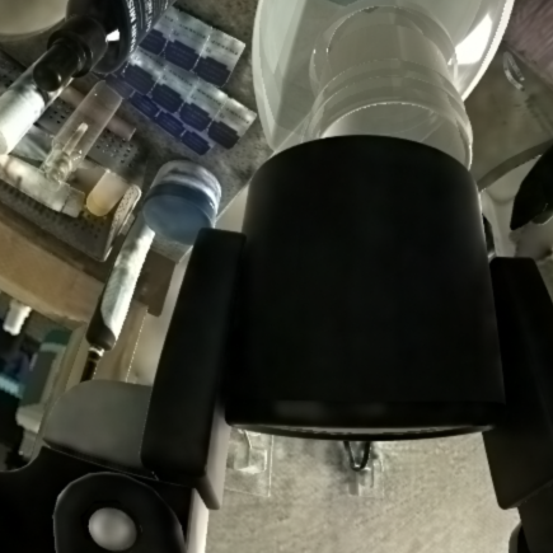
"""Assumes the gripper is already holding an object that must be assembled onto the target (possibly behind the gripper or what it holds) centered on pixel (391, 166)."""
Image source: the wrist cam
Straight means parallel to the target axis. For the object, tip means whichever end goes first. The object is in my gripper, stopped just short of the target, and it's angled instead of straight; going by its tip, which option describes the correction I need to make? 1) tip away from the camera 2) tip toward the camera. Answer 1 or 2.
1
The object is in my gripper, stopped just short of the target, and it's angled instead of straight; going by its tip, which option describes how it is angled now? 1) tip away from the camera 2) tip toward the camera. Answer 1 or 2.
2
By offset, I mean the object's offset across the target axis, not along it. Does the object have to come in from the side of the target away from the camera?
No
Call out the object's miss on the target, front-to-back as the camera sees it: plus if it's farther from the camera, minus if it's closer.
-3.2 mm
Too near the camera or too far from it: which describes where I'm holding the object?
Too near the camera.
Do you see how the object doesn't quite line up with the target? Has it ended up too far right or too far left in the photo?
It's ended up too far left.
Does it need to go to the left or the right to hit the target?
right
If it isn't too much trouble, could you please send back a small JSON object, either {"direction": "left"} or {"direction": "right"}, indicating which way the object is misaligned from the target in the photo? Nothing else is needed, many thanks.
{"direction": "left"}
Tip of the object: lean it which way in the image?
Left
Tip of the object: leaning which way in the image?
Right
